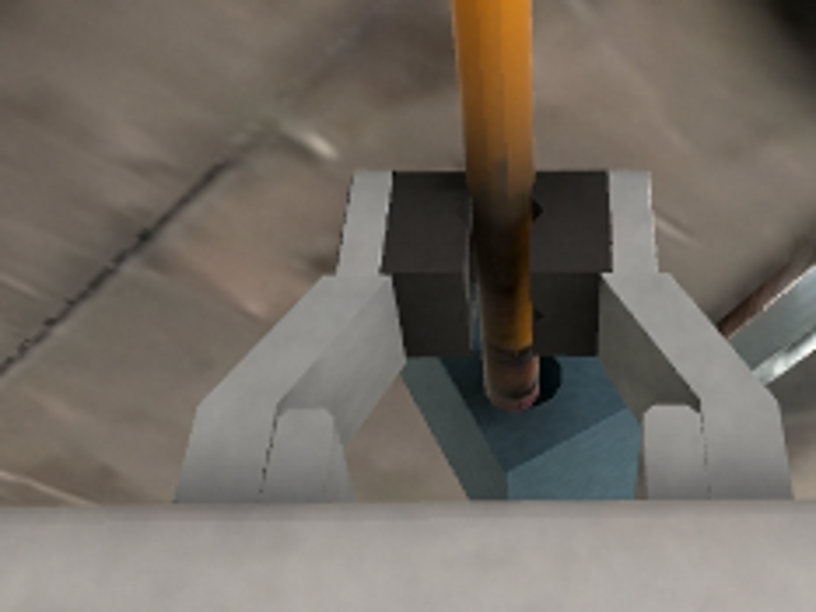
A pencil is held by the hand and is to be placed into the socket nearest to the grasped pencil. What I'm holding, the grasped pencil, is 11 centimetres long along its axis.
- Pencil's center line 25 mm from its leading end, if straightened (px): (506, 292)
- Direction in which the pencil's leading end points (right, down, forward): [-0.01, 0.71, 0.70]
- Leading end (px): (513, 393)
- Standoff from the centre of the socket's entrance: 0.5 mm
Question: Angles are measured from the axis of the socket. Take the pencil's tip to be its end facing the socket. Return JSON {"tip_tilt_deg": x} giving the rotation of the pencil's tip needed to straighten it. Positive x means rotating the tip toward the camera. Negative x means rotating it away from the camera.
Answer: {"tip_tilt_deg": 4}
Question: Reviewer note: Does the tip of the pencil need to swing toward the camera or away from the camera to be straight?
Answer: The tip needs to swing 4° toward the camera.
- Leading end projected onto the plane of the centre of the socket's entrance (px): (513, 395)
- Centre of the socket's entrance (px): (526, 376)
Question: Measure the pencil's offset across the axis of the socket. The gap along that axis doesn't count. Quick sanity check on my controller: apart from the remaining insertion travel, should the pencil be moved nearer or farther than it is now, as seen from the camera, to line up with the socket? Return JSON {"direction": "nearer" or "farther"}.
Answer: {"direction": "farther"}
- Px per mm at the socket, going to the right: 6.4
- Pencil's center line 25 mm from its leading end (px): (508, 301)
